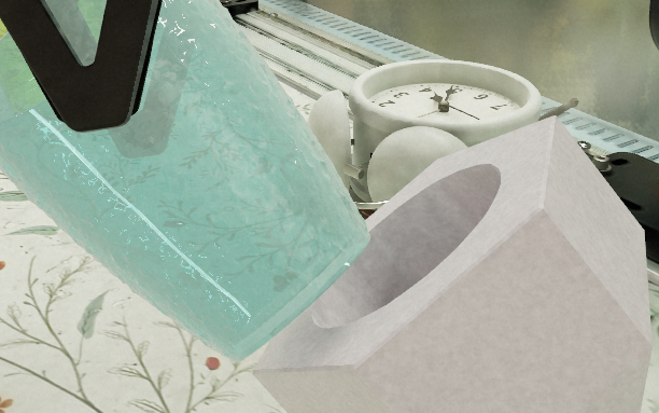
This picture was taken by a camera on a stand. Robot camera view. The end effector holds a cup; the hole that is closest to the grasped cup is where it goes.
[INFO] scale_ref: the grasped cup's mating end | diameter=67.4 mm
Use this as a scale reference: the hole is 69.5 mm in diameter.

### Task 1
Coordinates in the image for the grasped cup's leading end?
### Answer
(304, 299)
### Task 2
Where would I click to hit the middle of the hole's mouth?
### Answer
(404, 241)
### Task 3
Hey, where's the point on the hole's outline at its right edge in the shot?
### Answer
(493, 164)
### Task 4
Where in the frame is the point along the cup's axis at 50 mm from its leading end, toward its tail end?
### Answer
(187, 167)
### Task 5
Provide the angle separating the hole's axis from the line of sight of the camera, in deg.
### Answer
73°
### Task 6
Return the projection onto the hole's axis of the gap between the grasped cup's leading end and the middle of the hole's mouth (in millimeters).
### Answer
7.6 mm
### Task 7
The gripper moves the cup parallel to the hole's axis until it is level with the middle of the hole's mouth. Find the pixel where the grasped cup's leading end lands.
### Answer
(321, 318)
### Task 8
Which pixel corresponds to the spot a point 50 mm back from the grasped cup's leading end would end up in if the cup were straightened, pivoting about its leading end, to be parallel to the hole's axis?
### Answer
(188, 166)
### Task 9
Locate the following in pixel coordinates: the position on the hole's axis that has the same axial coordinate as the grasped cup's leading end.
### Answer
(387, 222)
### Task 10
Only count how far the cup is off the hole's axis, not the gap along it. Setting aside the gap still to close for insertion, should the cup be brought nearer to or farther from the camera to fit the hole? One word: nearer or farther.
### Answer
farther
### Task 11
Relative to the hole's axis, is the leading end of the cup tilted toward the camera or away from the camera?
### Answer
Toward
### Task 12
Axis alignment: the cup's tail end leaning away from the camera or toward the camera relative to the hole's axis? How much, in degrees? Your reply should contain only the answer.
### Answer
Away, 10°
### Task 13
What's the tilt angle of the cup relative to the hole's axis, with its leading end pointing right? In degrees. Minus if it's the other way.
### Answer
1
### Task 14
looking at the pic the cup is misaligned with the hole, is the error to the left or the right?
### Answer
to the left
